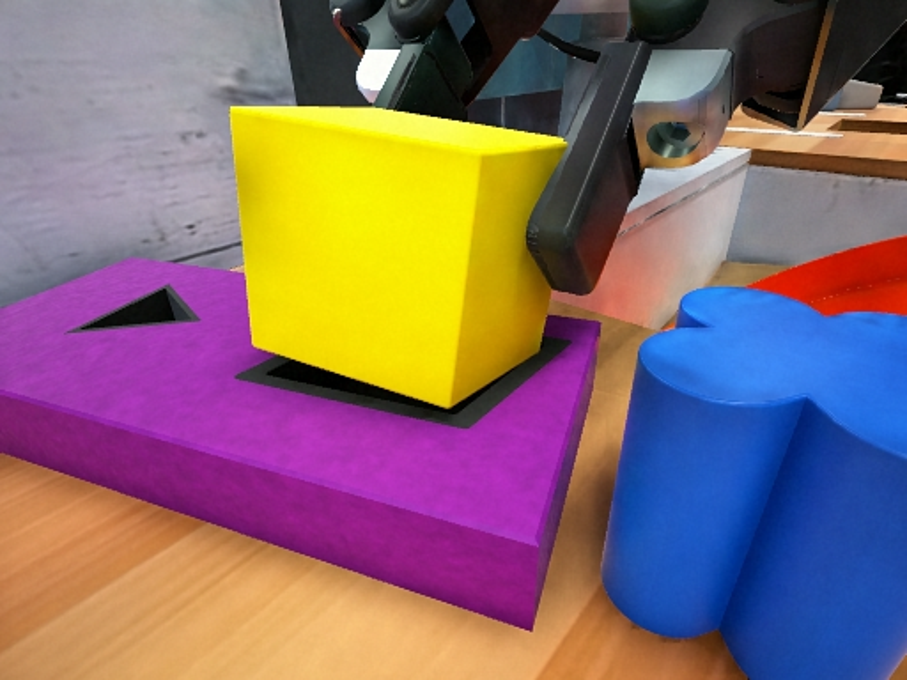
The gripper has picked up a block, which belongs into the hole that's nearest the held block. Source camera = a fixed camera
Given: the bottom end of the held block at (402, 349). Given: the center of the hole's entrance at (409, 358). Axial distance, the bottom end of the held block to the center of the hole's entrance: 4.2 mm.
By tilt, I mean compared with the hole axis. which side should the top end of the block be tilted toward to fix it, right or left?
left

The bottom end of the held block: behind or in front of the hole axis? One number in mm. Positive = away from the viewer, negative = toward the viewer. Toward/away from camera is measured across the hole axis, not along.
-3.5

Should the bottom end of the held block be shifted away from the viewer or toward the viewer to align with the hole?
away

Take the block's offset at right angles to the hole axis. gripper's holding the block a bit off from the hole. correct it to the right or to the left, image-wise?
to the right

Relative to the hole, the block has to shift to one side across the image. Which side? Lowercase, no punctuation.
right
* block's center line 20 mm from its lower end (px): (409, 250)
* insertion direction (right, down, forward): [0.03, 0.87, 0.49]
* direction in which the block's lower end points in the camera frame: [-0.11, 0.87, 0.48]
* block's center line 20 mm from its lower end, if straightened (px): (393, 250)
